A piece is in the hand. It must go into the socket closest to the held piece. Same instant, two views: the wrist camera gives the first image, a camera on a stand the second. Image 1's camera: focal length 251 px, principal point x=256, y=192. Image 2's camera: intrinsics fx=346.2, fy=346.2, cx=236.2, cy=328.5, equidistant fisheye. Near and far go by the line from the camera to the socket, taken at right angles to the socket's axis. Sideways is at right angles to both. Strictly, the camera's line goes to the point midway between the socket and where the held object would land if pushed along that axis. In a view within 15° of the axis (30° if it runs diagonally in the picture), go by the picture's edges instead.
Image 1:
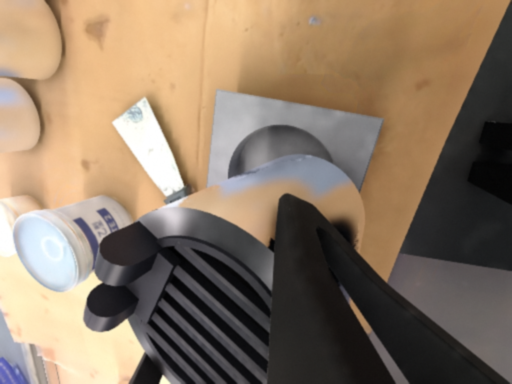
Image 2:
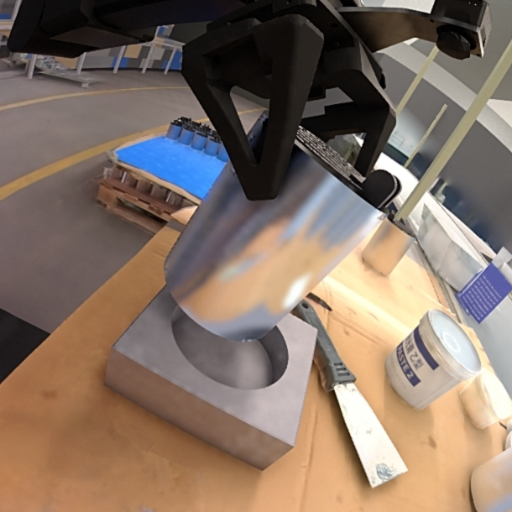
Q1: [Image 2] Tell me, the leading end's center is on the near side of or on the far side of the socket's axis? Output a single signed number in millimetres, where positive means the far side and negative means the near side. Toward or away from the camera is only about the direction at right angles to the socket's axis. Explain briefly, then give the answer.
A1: Image 2: leading end at x=221, y=289, socket at x=232, y=335
Image 1: leading end at x=299, y=214, socket at x=279, y=181
Let g be the gap along the axis, d the offset away from image 2's camera, and s the offset to the right in image 2
s ≈ -21.6 mm
In image 2 it looks 21.9 mm out along the axis: 0.75 g + 0.66 d + 0.04 s = 21.9
In image 1 it looks 8.8 mm out along the axis: 0.33 g + 0.85 d + 0.4 s = 8.8
Solving: g = 18.7 mm, d = 13.3 mm
Answer: 13.3

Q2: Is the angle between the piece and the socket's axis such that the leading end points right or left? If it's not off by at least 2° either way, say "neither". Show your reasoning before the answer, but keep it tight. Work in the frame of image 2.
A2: Leading end at x=221, y=289
50 mm back along its center line: x=265, y=234
If it were straight, that would be at x=253, y=227
The difference has a component of 14.0 px right
At about 1.73 px/mm, that's 14.0 / 1.73 = 8.1 mm
Its rear end leans asin(8.1 / 50) = 9° that way, so its leading end points left
Answer: left
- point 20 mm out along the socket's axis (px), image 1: x=273, y=189
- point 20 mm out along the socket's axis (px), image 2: x=245, y=315
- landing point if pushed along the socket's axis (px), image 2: x=211, y=308
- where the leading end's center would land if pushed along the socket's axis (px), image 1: x=302, y=205

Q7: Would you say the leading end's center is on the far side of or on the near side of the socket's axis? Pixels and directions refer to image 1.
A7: far side

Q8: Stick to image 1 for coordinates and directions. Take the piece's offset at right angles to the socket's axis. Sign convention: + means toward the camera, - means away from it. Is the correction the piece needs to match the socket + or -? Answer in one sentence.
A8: The correction is +.
